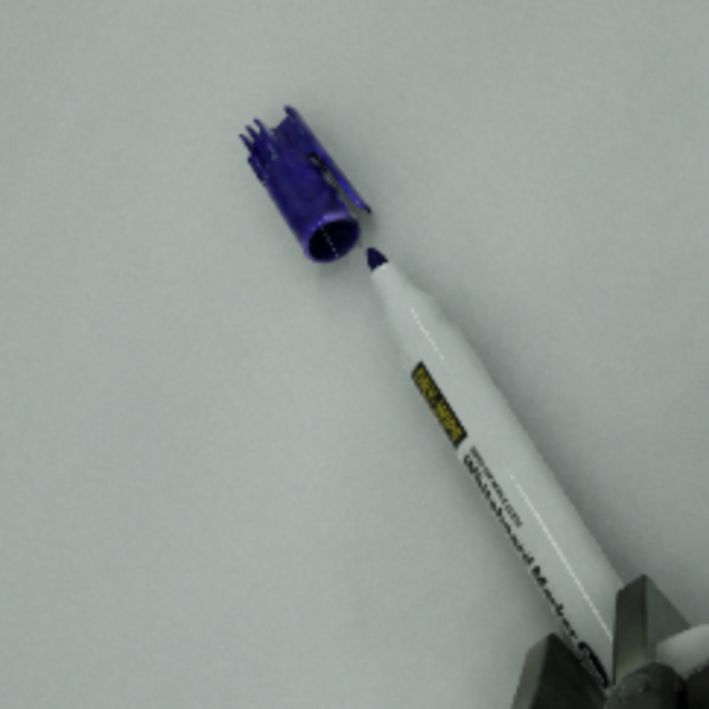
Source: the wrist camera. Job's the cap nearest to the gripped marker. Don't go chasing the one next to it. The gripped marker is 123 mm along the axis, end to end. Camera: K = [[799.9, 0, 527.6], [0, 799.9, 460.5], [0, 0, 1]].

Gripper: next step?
Tilt the gripped marker's back end 4° toward the camera, pivoting on its leading end. Shift the gripped marker 6.1 mm left and 6.4 mm away from the camera. Then push it straight in.

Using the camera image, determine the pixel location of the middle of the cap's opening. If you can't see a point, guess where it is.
[332, 240]

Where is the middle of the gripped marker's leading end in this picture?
[369, 248]

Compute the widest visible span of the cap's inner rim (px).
54 px

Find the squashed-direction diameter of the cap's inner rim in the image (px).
36 px

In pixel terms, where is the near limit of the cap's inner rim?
[322, 225]

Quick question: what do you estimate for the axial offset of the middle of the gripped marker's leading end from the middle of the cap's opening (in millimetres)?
12.5 mm

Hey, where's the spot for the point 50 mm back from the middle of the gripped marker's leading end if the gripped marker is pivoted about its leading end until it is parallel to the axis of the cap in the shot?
[478, 413]

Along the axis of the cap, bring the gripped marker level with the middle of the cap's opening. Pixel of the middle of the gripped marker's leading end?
[344, 212]
